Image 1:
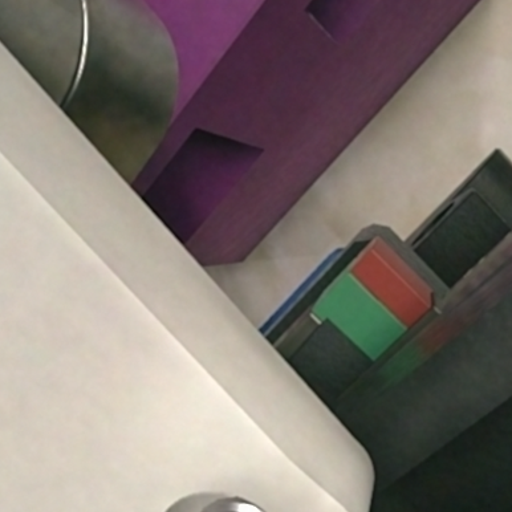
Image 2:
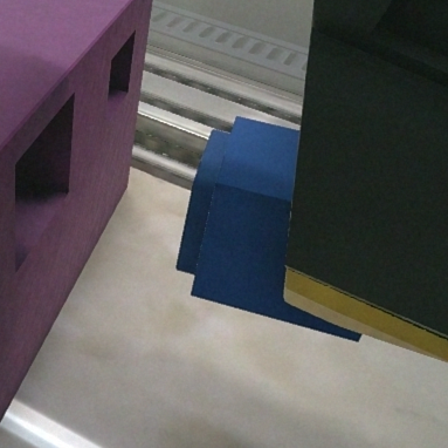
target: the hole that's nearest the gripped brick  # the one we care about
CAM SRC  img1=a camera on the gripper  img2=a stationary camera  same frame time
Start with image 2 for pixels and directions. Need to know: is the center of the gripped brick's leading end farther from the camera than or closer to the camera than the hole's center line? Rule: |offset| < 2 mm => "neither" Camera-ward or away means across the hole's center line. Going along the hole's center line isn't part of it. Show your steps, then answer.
Image 2: leading end at (194, 197), hole at (45, 180)
Image 1: leading end at (310, 291), hole at (189, 194)
Let g be the gap along the axis, d the offset away from image 2's camera, and s the offset downward in image 2
s ≈ -6.0 mm
In image 2 it looks 34.5 mm out along the axis: 0.95 g + 0.3 d + 0.01 s = 34.5
In image 1 it looks 5.8 mm across the axis (right is positive): 0.94 d - 0.33 s = 5.8
Solving: g = 35.1 mm, d = 4.1 mm
=> farther
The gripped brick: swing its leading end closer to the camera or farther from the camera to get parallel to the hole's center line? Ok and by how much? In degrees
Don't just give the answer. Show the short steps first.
If it were straight, the gripped brick would be seen about 86° from end-on
It's seen about 87° from end-on
Its tail end leans 87 - 86 = 1° farther from the camera, so its leading end points closer to the camera
=> farther, 1°
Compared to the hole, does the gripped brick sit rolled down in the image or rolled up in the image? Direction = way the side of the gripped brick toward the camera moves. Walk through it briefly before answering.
Across its leading end, its midline runs from (185, 241) to (204, 150)
Matched to the hole, that would run from (185, 238) to (203, 152)
So it's rolled about 4° up in the image
=> up
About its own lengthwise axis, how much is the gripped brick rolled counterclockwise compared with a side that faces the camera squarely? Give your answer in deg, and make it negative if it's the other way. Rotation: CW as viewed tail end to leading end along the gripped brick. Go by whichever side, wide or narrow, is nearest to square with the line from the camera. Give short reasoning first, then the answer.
Across its leading end, its midline runs from (185, 241) to (204, 150)
Square to the camera, that would run from (180, 252) to (207, 143)
So it's rolled about 35° counterclockwise
=> 35
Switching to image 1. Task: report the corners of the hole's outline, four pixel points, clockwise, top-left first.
(195, 127), (265, 149), (185, 243), (102, 247)
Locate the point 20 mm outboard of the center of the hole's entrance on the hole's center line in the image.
(249, 261)
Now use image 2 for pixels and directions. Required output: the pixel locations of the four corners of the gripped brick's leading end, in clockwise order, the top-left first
(213, 123), (195, 211), (173, 275), (192, 180)
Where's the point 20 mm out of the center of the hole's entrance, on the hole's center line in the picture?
(124, 204)
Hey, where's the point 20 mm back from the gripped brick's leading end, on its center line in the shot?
(277, 219)
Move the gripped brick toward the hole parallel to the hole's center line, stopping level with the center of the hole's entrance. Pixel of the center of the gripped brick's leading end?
(57, 158)
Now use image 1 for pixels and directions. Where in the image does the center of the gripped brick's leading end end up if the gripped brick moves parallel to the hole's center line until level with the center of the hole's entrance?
(203, 171)
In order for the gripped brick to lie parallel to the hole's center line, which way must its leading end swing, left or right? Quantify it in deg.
right, 1°
